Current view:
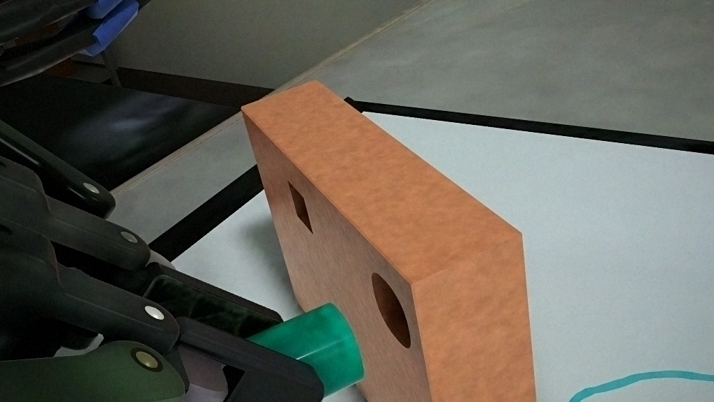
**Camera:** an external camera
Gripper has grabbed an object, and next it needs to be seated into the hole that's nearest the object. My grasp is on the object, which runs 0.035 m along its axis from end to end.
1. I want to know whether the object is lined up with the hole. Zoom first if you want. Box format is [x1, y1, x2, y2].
[270, 212, 460, 402]
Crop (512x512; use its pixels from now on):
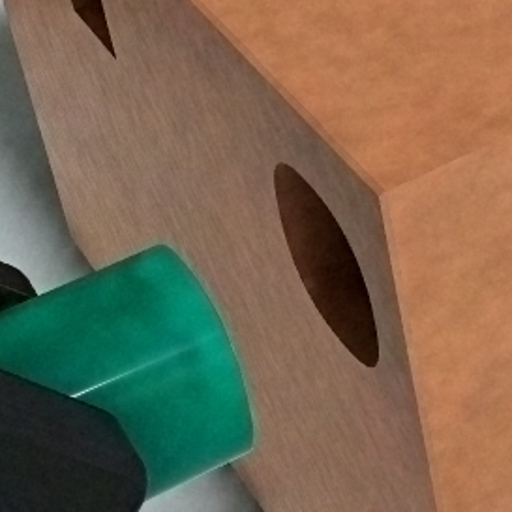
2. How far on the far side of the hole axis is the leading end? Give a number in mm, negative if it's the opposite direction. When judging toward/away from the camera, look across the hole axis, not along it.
-5.7
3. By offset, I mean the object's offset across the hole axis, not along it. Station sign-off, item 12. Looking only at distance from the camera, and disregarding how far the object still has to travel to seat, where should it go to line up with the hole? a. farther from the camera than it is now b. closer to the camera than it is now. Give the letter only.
a
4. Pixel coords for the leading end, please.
(206, 345)
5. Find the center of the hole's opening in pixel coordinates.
(325, 264)
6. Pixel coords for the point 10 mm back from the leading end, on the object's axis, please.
(102, 392)
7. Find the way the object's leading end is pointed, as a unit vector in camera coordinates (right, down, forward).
[0.89, -0.35, 0.29]
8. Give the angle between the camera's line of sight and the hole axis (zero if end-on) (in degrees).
75
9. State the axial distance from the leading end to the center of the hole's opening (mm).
14.4
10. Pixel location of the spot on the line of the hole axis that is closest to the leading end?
(185, 329)
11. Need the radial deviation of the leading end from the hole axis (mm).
6.1
